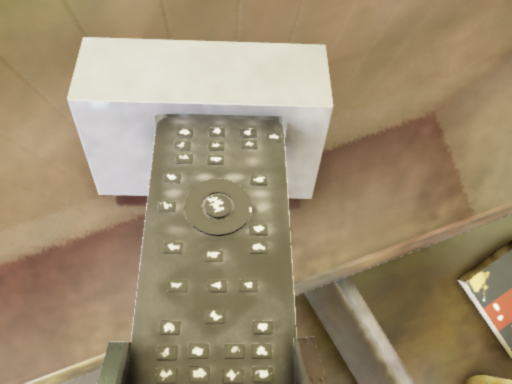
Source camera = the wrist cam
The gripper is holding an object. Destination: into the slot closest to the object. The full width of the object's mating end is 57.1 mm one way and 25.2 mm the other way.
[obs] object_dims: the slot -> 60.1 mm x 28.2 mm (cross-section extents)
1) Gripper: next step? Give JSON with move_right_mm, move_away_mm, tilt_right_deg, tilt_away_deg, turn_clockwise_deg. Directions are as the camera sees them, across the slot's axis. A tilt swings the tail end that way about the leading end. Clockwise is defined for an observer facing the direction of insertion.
{"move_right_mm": 0.6, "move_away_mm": 1.9, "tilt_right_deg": 0, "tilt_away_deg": 0, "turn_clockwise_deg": -1}
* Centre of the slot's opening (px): (221, 135)
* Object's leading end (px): (220, 134)
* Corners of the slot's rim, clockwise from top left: (154, 113), (288, 116), (282, 155), (160, 153)
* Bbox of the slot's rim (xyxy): [154, 113, 288, 155]
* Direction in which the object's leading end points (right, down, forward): [-0.02, -0.82, 0.57]
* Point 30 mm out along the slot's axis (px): (220, 187)
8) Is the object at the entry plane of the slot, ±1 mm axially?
Yes
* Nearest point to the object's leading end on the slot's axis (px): (221, 136)
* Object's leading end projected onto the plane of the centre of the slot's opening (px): (220, 132)
